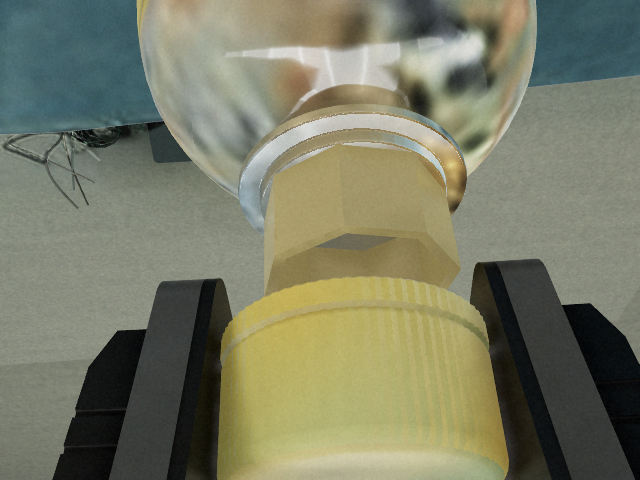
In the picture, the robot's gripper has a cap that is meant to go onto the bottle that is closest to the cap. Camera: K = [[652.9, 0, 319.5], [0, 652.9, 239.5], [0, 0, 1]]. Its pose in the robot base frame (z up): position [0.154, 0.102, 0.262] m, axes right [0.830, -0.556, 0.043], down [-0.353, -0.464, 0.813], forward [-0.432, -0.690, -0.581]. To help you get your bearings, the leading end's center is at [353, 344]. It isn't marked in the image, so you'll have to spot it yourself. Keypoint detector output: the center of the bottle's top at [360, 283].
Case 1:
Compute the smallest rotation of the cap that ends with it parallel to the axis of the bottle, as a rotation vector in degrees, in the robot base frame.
[0, 1, 0]
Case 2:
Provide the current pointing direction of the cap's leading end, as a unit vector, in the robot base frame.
[0.01, -0.01, -1.00]
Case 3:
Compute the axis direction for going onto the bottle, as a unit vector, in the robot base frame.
[0.00, 0.00, -1.00]
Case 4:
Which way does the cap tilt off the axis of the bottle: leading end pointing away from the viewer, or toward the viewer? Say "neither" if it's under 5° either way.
neither
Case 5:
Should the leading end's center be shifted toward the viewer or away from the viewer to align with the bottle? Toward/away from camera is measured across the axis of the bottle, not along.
away
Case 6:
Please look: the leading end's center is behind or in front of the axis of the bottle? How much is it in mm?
in front, 2 mm
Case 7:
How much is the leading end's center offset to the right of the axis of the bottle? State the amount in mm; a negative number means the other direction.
-2
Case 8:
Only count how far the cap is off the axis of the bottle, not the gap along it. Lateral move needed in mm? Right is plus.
2 mm
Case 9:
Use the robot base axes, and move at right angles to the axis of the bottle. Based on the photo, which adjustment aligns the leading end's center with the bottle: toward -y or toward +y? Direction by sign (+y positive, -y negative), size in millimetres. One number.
-2
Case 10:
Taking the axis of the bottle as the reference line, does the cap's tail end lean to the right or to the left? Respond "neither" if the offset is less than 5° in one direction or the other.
neither
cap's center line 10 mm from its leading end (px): [358, 428]
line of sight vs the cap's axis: 63.8°
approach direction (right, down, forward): [-0.04, -0.81, 0.58]
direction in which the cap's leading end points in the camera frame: [-0.03, -0.81, 0.58]
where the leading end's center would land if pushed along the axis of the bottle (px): [347, 276]
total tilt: 0.7°
